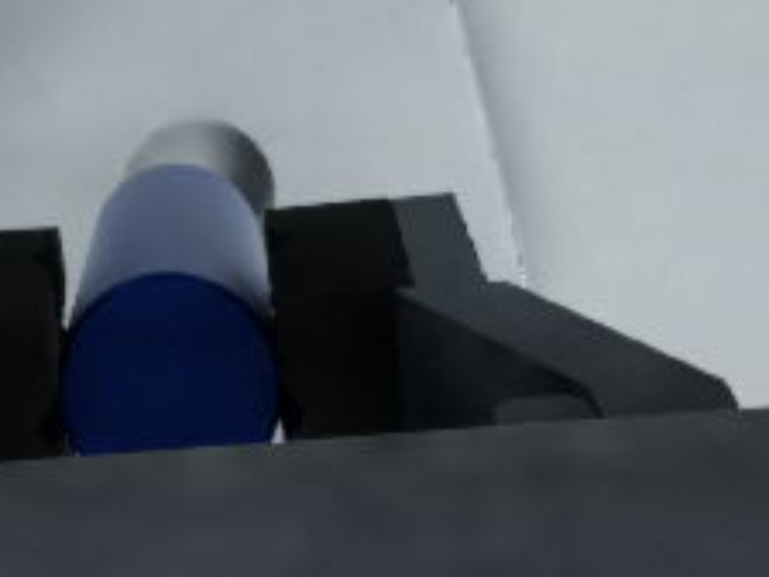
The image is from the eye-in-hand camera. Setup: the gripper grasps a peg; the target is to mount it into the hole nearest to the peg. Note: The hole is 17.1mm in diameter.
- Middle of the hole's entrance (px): (195, 194)
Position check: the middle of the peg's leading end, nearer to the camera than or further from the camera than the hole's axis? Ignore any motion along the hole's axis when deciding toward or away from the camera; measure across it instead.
Nearer
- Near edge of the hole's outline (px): (194, 117)
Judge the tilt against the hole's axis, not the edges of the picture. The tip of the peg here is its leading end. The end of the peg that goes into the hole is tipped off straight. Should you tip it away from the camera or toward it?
toward
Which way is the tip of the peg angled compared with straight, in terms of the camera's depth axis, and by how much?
Away from the camera, 7°
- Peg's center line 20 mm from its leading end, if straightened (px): (176, 323)
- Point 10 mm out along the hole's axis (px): (196, 223)
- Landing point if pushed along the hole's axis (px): (176, 166)
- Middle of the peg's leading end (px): (176, 247)
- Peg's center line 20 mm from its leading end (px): (174, 294)
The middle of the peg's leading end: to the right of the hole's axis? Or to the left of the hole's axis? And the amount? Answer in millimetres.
2.1 mm left
